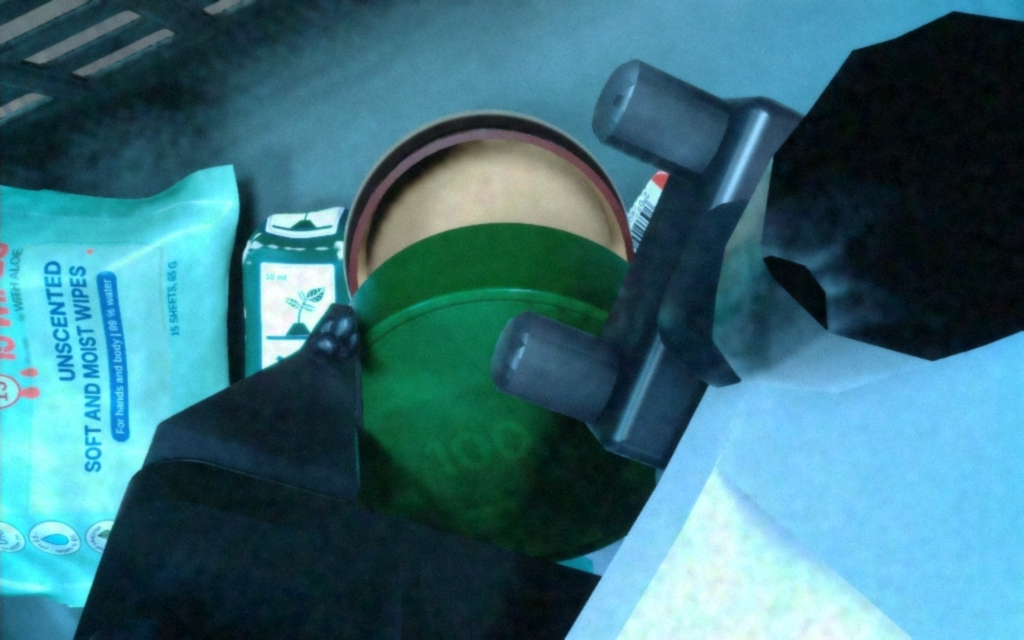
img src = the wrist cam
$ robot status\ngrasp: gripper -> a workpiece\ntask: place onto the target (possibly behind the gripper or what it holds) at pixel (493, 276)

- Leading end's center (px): (507, 373)
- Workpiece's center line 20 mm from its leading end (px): (505, 443)
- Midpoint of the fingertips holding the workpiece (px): (510, 389)
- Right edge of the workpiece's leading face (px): (679, 378)
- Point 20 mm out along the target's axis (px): (498, 295)
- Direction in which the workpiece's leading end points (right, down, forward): [0.02, -0.58, 0.82]

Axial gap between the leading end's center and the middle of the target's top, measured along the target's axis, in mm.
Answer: Unclear when looking along the axis: probably 6 to 27 mm. A side view would settle it.
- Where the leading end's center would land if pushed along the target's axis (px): (503, 354)

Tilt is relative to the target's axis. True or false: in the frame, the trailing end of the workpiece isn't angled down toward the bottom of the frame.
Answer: False

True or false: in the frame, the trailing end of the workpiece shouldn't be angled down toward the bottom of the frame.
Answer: True

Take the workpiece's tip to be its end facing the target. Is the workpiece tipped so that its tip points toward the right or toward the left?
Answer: Its tip points toward the right.

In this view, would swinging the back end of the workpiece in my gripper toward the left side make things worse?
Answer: Yes

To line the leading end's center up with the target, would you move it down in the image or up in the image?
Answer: Up

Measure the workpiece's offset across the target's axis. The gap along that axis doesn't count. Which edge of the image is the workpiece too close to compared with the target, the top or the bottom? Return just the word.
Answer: bottom
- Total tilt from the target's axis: 23°
